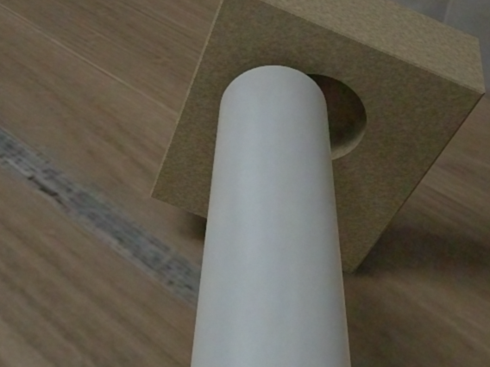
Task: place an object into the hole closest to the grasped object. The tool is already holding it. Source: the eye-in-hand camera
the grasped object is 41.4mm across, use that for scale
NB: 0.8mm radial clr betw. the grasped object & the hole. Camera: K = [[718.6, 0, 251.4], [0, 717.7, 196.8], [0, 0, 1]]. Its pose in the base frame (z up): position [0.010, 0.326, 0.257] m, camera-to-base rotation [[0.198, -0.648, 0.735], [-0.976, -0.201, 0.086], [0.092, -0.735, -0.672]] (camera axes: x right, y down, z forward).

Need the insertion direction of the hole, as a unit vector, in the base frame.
[1.00, 0.03, 0.00]
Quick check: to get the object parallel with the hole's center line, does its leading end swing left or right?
right
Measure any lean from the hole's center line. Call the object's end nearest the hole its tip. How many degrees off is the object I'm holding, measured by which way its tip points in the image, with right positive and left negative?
-8°
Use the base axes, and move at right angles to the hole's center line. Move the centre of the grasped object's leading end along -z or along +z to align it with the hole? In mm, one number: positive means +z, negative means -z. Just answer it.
-8.3
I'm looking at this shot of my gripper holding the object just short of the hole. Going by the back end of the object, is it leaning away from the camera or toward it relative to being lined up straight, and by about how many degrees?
Toward the camera, 2°
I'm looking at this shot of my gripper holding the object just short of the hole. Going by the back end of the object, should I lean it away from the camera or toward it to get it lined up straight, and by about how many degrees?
Away from the camera, 2°
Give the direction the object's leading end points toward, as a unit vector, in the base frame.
[0.99, 0.17, -0.04]
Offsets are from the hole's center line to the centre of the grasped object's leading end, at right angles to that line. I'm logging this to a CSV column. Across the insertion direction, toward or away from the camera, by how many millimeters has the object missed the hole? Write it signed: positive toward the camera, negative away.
7.5
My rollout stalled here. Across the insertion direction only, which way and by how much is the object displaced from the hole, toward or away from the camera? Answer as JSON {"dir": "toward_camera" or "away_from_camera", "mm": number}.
{"dir": "toward_camera", "mm": 7.5}
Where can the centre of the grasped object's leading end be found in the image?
(273, 109)
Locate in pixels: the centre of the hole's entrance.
(313, 119)
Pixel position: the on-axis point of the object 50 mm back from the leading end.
(272, 192)
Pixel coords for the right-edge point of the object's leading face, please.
(324, 117)
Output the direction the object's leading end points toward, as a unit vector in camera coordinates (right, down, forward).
[0.03, -0.65, 0.76]
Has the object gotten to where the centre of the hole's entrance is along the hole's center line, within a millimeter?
no
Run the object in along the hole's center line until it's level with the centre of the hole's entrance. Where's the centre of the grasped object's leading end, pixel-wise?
(276, 96)
